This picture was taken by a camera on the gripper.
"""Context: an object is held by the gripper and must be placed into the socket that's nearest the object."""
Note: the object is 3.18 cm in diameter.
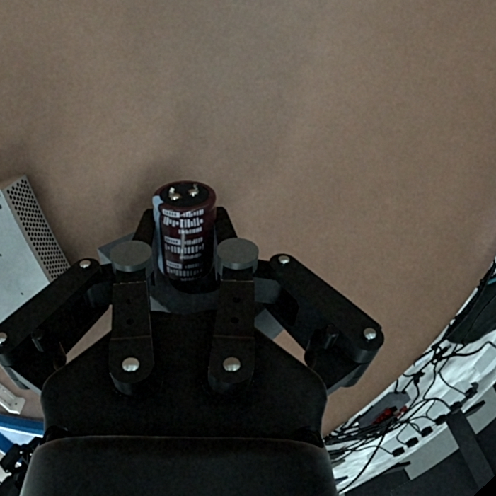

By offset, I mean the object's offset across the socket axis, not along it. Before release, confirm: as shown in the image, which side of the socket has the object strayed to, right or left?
Left
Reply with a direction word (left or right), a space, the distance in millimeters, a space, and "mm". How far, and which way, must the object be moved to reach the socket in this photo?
right 7.2 mm
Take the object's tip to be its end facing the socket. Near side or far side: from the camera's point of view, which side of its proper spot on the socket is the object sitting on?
Far side
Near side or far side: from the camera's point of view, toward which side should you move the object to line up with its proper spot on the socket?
Near side
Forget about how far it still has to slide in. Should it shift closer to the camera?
Yes
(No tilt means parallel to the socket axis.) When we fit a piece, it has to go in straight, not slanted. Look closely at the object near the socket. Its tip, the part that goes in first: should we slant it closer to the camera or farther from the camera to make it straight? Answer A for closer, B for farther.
A
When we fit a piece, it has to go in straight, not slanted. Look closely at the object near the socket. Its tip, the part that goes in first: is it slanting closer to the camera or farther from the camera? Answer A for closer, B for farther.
B
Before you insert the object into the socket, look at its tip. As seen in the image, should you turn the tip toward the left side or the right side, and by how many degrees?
The right side, 6 degrees
